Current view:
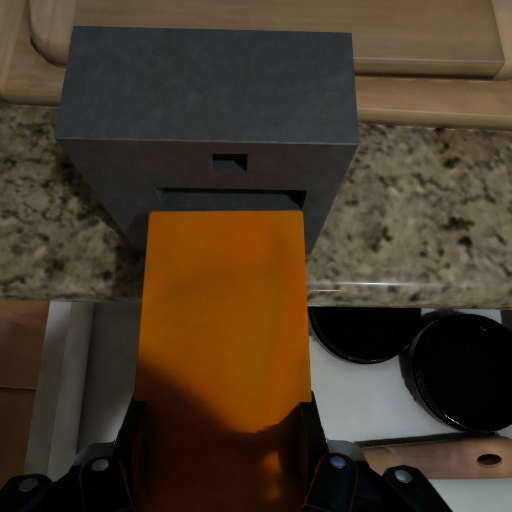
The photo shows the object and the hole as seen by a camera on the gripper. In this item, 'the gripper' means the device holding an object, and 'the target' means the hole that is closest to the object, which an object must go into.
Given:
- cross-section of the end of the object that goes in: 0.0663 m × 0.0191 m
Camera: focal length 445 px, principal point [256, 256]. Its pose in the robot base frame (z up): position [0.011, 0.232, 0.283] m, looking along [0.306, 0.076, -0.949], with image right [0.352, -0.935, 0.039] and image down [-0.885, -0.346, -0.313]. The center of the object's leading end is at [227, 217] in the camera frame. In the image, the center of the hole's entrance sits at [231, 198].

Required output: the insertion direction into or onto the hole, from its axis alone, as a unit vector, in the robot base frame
[0.94, 0.34, 0.00]
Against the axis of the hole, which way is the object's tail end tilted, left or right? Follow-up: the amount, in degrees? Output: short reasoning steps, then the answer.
Leading end at [227, 217]
50 mm back along its center line: [226, 330]
If it were straight, that would be at [223, 329]
The difference has a component of 2.7 px right
At about 2.43 px/mm, that's 2.7 / 2.43 = 1.1 mm
Its tail end leans asin(1.1 / 50) = 1° that way, so its leading end points left
So: 1° right
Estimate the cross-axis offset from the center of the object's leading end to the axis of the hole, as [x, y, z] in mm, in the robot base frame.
[0.5, -1.4, -3.7]
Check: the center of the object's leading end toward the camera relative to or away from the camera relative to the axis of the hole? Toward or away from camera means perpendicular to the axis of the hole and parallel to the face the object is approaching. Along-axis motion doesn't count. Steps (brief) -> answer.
Leading end at [227, 217], hole at [231, 198]
Gap along the axis ≈ 10.8 mm
Pushed straight in, it lands at [228, 195]
Its miss has a component of 3.5 px toward the camera
Scale that way ≈ 0.96 px/mm
Offset = 3.5 / 0.96 = 3.6 mm
So: Toward
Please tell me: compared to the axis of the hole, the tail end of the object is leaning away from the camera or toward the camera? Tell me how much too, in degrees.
2° away
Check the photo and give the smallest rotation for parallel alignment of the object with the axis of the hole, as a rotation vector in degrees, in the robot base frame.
[-1, 1, -1]
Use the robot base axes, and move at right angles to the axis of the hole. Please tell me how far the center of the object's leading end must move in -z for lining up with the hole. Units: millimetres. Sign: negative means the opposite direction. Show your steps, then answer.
Move right ≈ 1.6 mm, along [0.34, -0.94, -0.03]
Move away from the camera ≈ 3.6 mm, along [-0.01, 0.03, -1.00]
z: 1.6 × -0.03 + 3.6 × -1.0 = -3.6 mm
So: 3.6
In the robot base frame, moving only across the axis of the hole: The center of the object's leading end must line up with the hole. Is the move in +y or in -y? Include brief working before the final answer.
Move right ≈ 1.6 mm, along [0.34, -0.94, -0.03]
Move away from the camera ≈ 3.6 mm, along [-0.01, 0.03, -1.00]
y: 1.6 × -0.94 + 3.6 × 0.03 = -1.4 mm
So: -y
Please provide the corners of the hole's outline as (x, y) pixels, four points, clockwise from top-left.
[153, 187], [307, 190], [302, 209], [161, 206]
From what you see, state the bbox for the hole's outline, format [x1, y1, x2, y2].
[153, 187, 307, 209]
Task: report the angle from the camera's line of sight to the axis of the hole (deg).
65
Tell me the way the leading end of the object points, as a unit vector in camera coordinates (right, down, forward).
[-0.01, -0.96, 0.29]
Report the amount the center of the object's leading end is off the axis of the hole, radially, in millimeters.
4.0
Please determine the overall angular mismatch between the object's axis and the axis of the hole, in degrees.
2
